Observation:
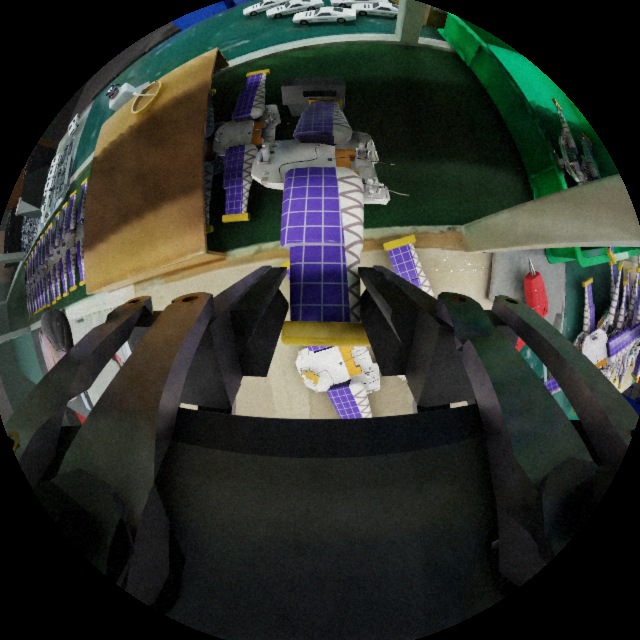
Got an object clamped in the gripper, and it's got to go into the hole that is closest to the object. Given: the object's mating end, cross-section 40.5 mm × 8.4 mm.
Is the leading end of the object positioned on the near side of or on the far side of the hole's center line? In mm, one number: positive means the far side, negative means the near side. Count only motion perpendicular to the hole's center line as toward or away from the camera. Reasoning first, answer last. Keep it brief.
Leading end at (325, 100), hole at (319, 93)
Gap along the axis ≈ 12.2 mm
Pushed straight in, it lands at (324, 97)
Its miss has a component of 4.4 px to the far side
Scale that way ≈ 0.62 px/mm
Offset = 4.4 / 0.62 = 7.1 mm
So: 7.1
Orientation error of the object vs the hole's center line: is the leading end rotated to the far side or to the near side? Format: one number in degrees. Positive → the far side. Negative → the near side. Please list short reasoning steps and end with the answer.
If it were straight, the object would be seen about 25° from end-on
It's seen about 17° from end-on
Its rear end leans 25 - 17 = 8° to the near side, so its leading end points to the far side
So: 8
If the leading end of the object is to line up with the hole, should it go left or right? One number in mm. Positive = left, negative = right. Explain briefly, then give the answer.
Leading end at (325, 100), hole at (319, 93)
Gap along the axis ≈ 12.2 mm
Pushed straight in, it lands at (324, 97)
Its miss has a component of 3.7 px right
Scale that way ≈ 0.79 px/mm
Offset = 3.7 / 0.79 = 4.7 mm
So: 4.7
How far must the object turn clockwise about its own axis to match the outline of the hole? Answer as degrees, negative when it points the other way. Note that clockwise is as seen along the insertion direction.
-1
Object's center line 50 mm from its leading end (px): (325, 112)
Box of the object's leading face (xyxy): [308, 97, 341, 104]
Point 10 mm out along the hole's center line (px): (320, 96)
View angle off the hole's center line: 23 degrees
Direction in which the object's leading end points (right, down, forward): [0.01, -0.95, 0.31]
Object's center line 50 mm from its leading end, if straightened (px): (329, 117)
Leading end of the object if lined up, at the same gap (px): (320, 96)
